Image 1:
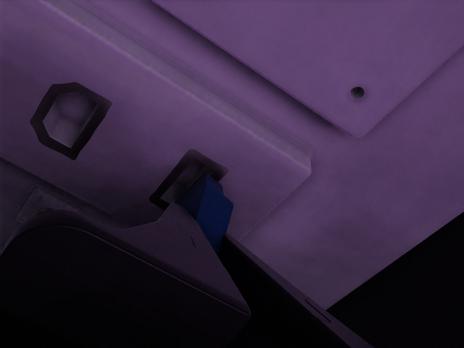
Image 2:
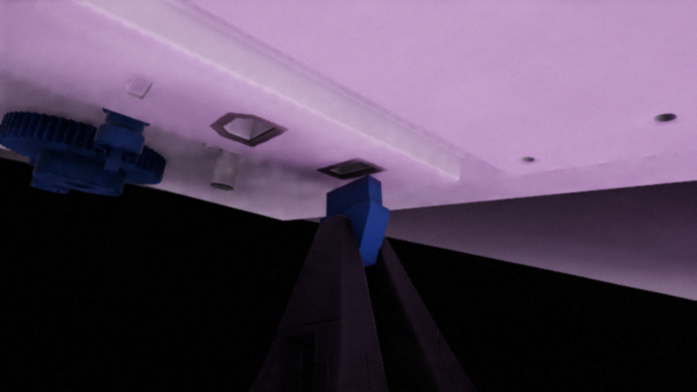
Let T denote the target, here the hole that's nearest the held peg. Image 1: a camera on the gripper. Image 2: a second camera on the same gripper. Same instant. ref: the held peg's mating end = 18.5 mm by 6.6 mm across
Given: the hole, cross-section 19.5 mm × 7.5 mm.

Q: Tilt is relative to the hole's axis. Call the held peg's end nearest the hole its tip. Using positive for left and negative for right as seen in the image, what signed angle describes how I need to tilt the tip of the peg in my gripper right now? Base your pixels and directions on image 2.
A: -9°
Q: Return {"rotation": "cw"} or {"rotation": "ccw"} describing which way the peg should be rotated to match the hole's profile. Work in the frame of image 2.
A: {"rotation": "ccw"}
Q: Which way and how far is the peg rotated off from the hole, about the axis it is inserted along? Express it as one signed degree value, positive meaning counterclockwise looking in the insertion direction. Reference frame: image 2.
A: -8°
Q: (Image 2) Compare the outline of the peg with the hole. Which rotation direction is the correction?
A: Counterclockwise
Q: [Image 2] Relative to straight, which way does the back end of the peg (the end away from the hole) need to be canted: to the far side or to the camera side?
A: Far side
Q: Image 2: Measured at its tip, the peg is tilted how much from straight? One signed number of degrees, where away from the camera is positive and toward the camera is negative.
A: +13°
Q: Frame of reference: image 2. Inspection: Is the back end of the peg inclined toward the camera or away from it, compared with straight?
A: The back end is inclined 13° toward the camera.
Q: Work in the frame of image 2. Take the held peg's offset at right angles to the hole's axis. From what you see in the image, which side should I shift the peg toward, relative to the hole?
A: The left
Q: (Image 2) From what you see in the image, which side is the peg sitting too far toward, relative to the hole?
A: The right
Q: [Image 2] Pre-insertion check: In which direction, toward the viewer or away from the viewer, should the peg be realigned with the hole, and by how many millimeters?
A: Toward the viewer, 0.8 mm
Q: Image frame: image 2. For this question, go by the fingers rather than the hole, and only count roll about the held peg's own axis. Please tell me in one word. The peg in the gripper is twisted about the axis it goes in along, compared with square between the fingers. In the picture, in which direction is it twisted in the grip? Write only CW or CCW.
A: CW
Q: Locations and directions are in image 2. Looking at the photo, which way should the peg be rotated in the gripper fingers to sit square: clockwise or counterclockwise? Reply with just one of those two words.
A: counterclockwise
